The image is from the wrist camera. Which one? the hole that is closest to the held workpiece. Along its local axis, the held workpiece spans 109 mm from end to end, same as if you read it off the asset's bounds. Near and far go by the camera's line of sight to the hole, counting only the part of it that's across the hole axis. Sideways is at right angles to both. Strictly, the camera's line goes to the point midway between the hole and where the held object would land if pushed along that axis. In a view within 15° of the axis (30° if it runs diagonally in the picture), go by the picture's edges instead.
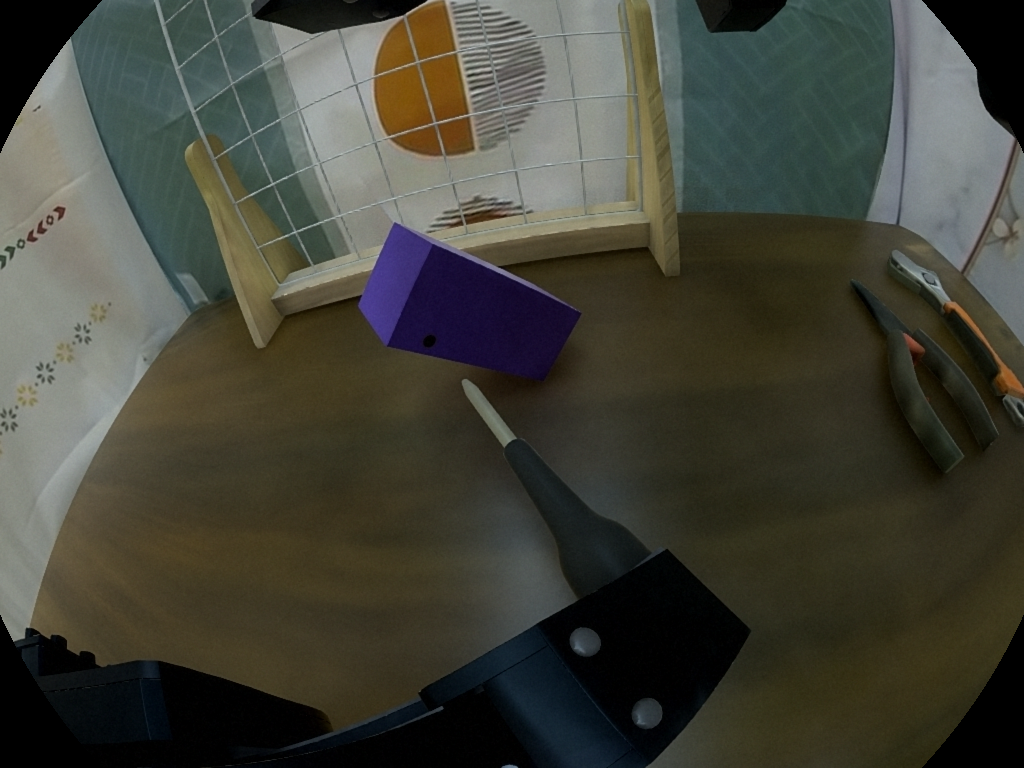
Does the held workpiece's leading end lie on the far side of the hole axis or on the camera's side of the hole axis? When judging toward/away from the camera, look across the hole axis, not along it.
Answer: far side
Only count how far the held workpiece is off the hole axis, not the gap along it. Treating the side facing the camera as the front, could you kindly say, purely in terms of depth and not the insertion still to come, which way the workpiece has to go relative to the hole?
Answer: Toward the front
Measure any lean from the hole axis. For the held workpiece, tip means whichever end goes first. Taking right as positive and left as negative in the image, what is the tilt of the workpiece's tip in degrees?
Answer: 4°
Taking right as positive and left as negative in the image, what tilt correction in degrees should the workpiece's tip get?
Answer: -4°
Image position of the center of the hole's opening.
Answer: (429, 341)
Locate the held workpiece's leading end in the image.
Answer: (464, 381)
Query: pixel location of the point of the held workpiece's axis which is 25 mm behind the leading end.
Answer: (498, 426)
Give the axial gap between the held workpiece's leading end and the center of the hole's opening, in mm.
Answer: 28.4
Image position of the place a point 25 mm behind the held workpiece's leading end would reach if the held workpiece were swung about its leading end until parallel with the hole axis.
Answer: (503, 423)
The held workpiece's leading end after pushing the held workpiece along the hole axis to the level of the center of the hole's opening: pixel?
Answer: (431, 345)
